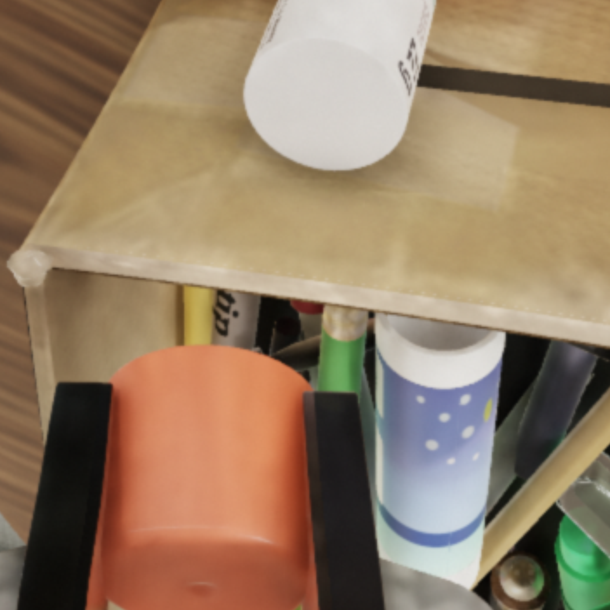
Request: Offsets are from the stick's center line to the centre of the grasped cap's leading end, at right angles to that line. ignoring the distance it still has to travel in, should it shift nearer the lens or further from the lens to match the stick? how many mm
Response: nearer the lens, 6.8 mm
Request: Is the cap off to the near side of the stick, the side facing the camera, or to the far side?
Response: far
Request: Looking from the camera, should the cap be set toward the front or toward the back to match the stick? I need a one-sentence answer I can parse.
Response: It should be set toward the front.
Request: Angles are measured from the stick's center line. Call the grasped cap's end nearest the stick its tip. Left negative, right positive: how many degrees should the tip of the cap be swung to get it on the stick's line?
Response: 13.5°
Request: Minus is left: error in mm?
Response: -1.8 mm
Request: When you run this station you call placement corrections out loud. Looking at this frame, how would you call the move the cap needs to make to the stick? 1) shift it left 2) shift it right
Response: 2
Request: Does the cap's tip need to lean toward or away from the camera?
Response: It needs to lean away from the camera.
